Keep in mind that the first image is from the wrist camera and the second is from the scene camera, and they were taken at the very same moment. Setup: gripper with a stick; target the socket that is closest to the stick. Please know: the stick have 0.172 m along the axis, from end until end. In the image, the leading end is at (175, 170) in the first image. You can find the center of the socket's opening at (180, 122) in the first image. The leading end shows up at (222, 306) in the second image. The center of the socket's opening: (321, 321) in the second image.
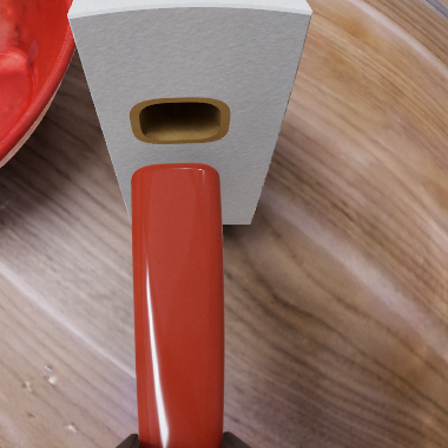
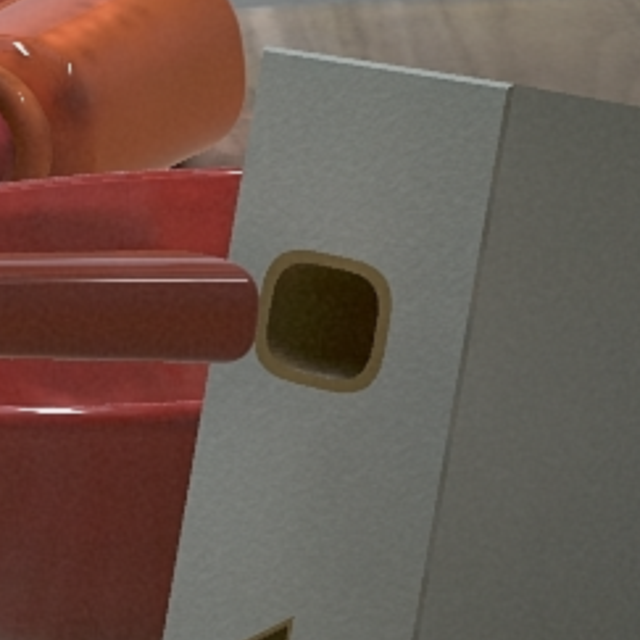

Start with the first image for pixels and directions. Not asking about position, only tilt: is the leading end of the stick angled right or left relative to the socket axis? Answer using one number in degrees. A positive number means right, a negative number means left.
-1
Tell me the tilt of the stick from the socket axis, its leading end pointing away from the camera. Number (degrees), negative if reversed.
-6
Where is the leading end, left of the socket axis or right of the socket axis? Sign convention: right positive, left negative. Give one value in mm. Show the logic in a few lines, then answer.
Leading end at (175, 170), socket at (180, 122)
Gap along the axis ≈ 15.9 mm
Pushed straight in, it lands at (174, 122)
Its miss has a component of 6.1 px left
Scale that way ≈ 3.88 px/mm
Offset = 6.1 / 3.88 = 1.6 mm
Final answer: -1.6
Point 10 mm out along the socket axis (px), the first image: (181, 150)
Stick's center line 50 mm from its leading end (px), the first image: (180, 395)
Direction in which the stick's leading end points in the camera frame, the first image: [-0.01, -0.98, 0.21]
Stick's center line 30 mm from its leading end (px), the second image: (39, 308)
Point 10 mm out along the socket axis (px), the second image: (264, 313)
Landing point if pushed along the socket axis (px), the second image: (314, 319)
